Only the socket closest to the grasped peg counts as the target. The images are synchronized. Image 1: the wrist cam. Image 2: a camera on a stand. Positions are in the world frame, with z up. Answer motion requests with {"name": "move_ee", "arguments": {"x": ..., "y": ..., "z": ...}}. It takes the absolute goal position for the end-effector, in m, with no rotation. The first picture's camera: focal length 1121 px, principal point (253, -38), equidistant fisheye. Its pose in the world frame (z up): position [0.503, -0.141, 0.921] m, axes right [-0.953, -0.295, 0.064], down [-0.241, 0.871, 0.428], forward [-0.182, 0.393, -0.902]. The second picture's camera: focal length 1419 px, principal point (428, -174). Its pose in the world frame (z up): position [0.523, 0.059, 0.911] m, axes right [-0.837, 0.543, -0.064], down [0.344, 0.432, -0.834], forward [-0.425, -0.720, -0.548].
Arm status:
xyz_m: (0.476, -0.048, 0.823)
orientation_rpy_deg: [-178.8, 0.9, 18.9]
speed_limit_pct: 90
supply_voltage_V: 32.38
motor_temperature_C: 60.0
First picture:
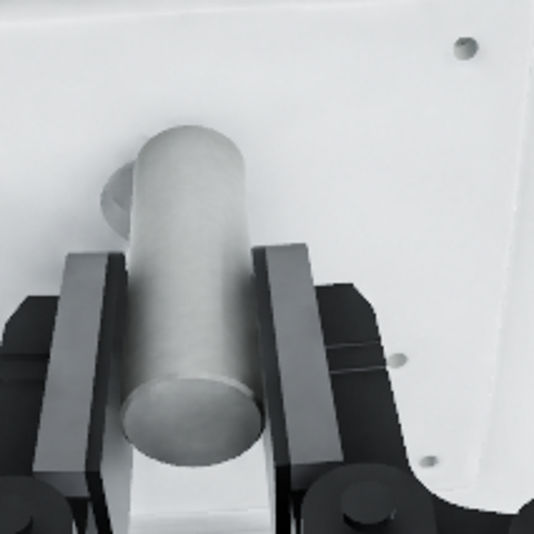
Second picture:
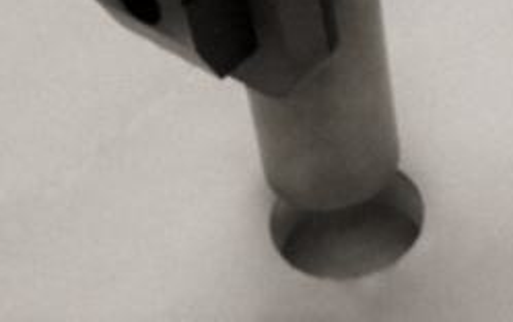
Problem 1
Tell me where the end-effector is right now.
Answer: (0.476, -0.048, 0.823)
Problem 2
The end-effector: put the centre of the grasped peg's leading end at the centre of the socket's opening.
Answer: {"name": "move_ee", "arguments": {"x": 0.479, "y": -0.040, "z": 0.822}}
